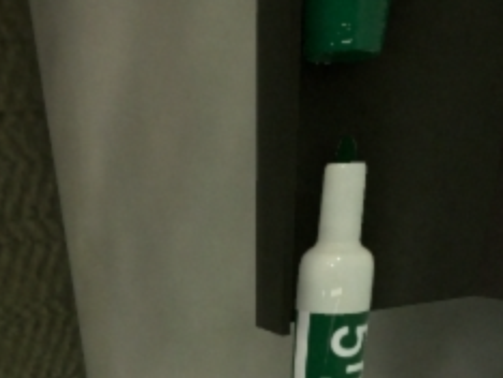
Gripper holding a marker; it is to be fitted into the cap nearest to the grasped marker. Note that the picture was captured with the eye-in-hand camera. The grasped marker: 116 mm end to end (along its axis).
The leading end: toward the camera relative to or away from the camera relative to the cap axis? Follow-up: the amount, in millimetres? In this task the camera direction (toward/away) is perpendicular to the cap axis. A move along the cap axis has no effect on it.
Hard to tell from this view: probably between 7.0 mm toward and 5.0 mm away. I'd look again from closer, or from another side.
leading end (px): (348, 136)
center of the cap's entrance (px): (341, 56)
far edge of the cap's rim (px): (341, 62)
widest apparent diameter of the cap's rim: 68 px
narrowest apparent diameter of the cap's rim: 11 px
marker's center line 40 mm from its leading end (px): (330, 328)
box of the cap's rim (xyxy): [308, 50, 376, 62]
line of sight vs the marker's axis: 86 deg
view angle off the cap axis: 82 deg
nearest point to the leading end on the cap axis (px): (334, 137)
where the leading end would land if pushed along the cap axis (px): (356, 53)
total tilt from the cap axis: 2 deg
